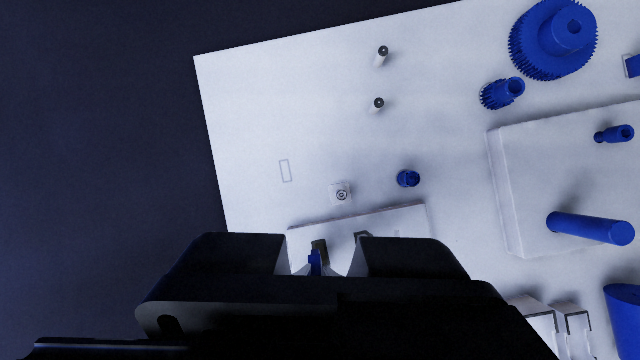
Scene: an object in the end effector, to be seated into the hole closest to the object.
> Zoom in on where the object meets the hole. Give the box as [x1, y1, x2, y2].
[260, 200, 360, 300]
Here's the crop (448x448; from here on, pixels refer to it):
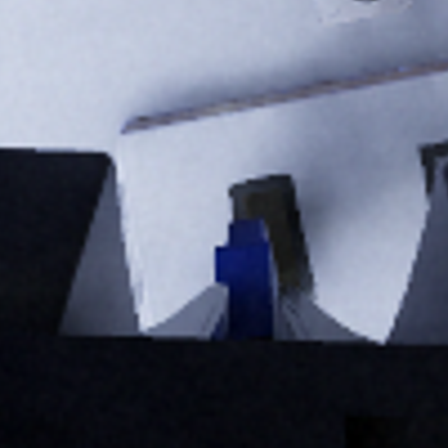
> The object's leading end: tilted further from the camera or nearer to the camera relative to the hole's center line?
Nearer
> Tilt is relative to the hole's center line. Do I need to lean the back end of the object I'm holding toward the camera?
Yes.
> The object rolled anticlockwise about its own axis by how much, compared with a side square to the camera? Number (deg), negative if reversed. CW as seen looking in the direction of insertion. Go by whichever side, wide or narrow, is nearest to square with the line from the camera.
12
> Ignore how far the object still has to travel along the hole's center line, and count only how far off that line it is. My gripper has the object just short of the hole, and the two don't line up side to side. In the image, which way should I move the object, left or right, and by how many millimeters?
Right, 3 mm
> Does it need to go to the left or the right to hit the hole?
right
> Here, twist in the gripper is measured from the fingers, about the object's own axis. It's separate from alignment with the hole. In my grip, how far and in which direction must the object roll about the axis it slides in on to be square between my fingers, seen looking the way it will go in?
12° clockwise
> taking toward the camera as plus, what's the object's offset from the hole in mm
-3 mm
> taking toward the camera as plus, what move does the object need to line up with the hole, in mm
+3 mm
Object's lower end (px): [254, 264]
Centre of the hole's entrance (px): [271, 243]
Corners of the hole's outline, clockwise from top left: [241, 195], [282, 187], [301, 291], [261, 299]
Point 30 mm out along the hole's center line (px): [269, 317]
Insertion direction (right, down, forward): [0.01, -0.01, 1.00]
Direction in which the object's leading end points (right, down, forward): [0.01, -0.21, 0.98]
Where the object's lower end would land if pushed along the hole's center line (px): [255, 258]
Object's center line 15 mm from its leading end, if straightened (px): [251, 300]
